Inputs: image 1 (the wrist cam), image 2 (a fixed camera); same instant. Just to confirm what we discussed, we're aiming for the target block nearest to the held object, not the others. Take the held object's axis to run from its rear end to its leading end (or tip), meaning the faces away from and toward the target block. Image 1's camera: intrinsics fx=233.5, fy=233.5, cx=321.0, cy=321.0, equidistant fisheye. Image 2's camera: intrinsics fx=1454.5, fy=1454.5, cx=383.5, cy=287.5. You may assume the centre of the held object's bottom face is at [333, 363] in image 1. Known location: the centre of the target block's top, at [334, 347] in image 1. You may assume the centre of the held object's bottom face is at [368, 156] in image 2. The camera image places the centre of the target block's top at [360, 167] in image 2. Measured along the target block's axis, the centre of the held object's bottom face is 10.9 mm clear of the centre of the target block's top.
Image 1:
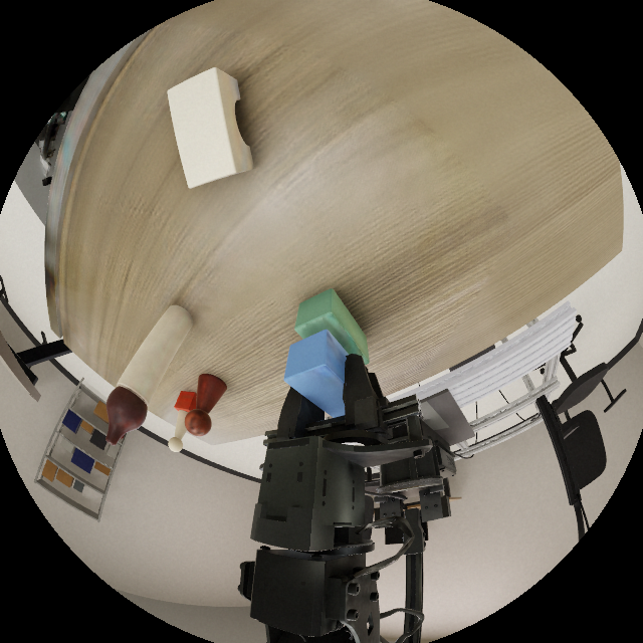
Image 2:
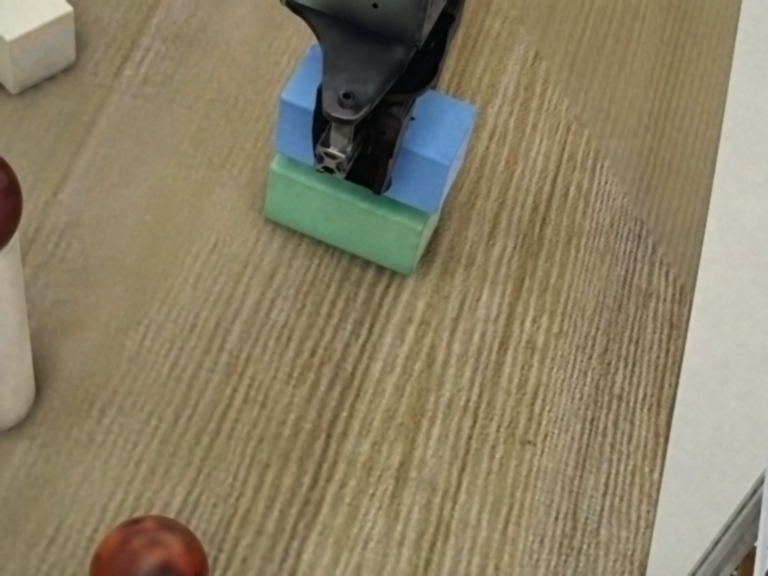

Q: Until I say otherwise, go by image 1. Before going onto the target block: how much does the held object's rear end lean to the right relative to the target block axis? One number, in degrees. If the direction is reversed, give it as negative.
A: 0.2
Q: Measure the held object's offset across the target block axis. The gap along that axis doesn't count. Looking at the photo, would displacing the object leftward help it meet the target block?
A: No
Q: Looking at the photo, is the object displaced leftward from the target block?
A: Yes
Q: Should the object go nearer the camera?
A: Yes
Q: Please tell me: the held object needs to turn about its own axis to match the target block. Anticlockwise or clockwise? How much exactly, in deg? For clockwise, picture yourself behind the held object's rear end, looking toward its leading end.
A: 1.1° anticlockwise
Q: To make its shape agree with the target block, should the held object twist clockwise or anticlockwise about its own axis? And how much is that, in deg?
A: 1.1° anticlockwise
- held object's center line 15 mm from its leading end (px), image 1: [332, 381]
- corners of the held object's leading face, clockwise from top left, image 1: [289, 344], [326, 327], [370, 378], [337, 389]
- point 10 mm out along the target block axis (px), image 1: [334, 358]
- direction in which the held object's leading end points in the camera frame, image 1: [0.04, -0.65, 0.76]
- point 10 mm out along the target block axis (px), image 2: [363, 149]
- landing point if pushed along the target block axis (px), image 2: [364, 176]
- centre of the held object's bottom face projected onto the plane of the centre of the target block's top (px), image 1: [333, 351]
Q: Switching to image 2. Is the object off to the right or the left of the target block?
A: It's off to the right.
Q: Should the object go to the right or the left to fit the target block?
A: It should go to the left.
